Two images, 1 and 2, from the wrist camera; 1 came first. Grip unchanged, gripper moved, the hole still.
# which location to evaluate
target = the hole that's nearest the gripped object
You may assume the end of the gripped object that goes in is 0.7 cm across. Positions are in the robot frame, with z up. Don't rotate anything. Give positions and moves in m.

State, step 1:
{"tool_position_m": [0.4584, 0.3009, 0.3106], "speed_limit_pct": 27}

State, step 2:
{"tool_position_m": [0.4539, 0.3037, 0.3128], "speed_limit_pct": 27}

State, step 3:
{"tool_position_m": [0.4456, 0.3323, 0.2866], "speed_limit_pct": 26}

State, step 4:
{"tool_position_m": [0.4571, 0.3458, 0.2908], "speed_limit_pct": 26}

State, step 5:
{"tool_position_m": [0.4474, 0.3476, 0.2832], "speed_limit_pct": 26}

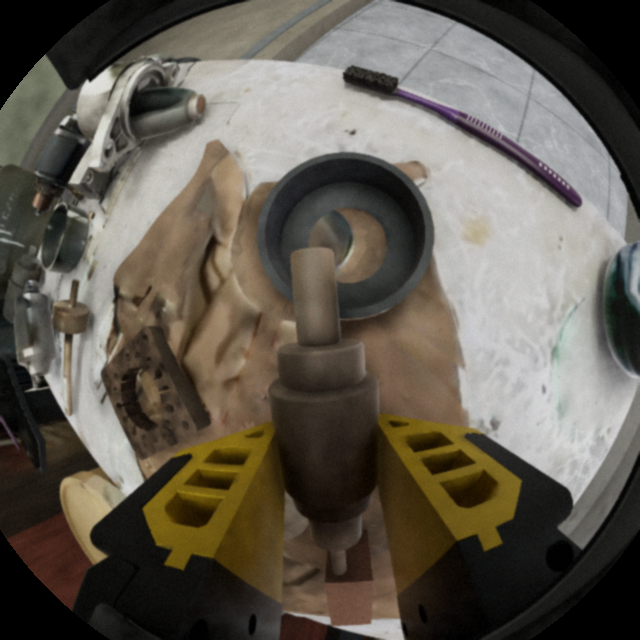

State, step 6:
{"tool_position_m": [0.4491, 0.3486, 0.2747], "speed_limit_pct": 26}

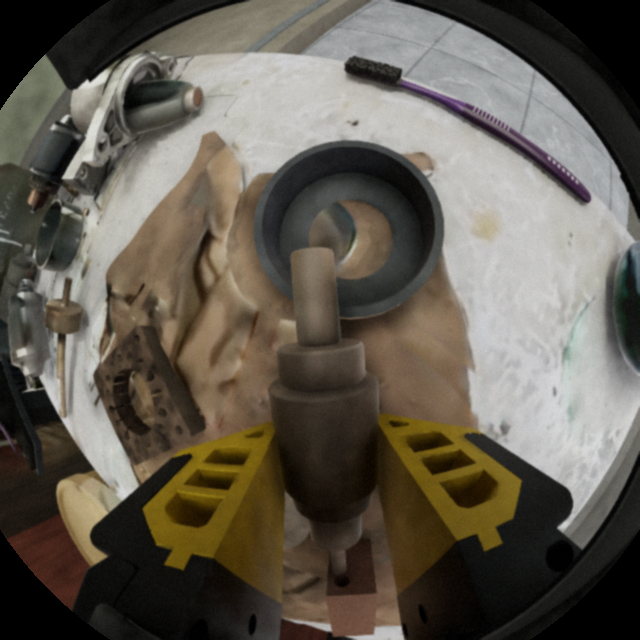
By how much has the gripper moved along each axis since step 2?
[-0.0048, 0.0449, -0.0381]

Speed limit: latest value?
26%
